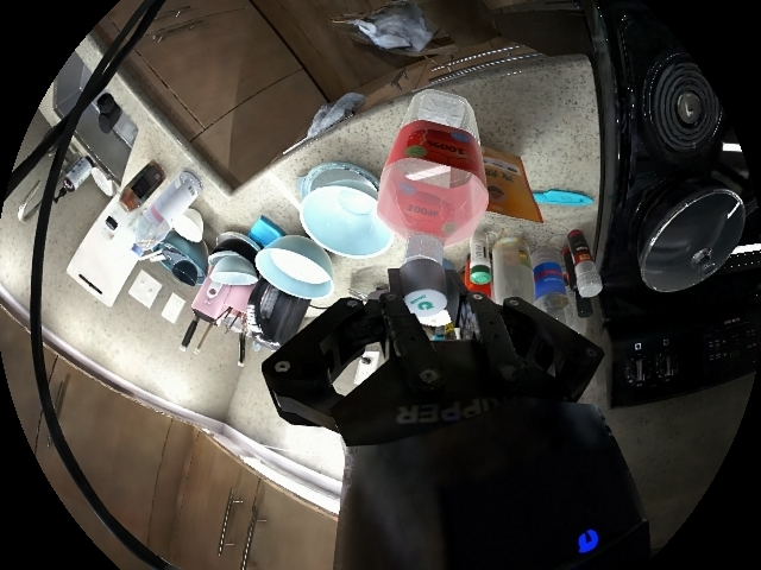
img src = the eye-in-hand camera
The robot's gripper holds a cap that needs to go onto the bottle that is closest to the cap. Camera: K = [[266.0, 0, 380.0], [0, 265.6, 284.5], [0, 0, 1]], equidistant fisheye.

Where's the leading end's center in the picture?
(420, 276)
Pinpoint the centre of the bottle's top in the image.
(421, 267)
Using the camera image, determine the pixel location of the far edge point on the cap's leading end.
(418, 292)
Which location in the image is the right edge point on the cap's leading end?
(444, 276)
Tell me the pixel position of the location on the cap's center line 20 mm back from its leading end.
(423, 300)
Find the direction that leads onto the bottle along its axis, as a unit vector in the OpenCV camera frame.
[0.21, -0.82, 0.53]
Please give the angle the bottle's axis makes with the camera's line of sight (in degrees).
53°
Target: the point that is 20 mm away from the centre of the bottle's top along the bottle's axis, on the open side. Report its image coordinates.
(417, 292)
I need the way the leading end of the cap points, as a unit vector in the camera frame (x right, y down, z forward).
[0.00, -0.75, 0.66]
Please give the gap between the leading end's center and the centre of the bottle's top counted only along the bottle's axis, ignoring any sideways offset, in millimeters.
7.3 mm
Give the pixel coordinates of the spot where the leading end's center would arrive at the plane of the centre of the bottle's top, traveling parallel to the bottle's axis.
(421, 267)
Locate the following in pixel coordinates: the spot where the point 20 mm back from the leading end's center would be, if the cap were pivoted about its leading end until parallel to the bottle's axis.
(416, 302)
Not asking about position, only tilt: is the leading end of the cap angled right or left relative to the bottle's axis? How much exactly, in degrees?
Left, 12°
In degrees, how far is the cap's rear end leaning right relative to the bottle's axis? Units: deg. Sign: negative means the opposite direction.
12
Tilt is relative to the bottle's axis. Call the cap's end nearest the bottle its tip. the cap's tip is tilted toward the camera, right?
no
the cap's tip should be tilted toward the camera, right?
yes
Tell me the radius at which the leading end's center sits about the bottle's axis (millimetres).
0.1 mm
